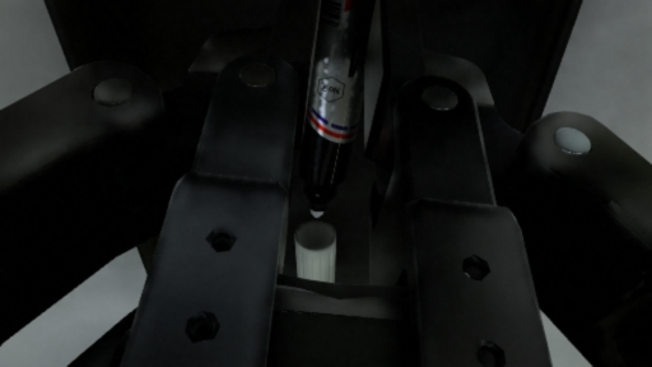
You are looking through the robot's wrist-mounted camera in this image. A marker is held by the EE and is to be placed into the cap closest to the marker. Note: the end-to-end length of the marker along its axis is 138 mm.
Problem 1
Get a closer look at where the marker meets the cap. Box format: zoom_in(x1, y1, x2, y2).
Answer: zoom_in(240, 120, 380, 260)
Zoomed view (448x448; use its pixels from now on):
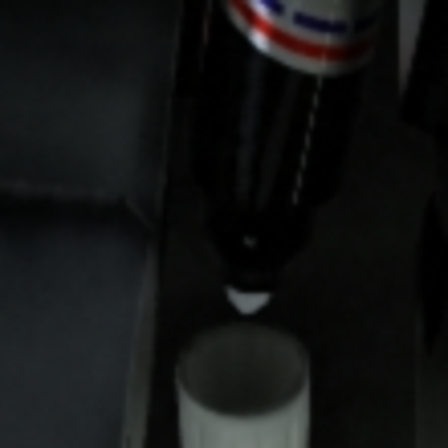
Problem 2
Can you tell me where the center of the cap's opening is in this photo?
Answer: (243, 364)
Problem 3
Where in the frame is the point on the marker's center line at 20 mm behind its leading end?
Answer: (265, 164)
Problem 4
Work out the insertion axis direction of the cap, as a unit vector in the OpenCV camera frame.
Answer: [0.00, 0.74, 0.67]
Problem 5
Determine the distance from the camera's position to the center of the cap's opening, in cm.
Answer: 16.4 cm
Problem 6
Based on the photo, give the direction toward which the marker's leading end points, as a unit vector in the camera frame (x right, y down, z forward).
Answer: [-0.10, 0.69, 0.72]
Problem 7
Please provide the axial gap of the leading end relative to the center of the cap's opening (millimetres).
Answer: 8.2
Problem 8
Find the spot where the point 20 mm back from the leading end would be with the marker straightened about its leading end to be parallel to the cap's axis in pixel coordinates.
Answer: (243, 154)
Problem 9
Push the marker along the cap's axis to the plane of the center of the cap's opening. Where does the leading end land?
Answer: (247, 364)
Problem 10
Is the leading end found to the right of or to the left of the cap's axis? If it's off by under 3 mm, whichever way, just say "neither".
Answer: neither
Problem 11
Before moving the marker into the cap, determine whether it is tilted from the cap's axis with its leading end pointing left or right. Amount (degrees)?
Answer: 5.7° left
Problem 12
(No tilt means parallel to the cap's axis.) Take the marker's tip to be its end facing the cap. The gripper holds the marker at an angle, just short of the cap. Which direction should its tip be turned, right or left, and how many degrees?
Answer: Right, 5.7 degrees
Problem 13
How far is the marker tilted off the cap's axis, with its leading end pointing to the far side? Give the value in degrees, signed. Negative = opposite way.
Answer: 3.8
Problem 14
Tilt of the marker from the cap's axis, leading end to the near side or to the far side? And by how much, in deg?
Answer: 3.8° to the far side
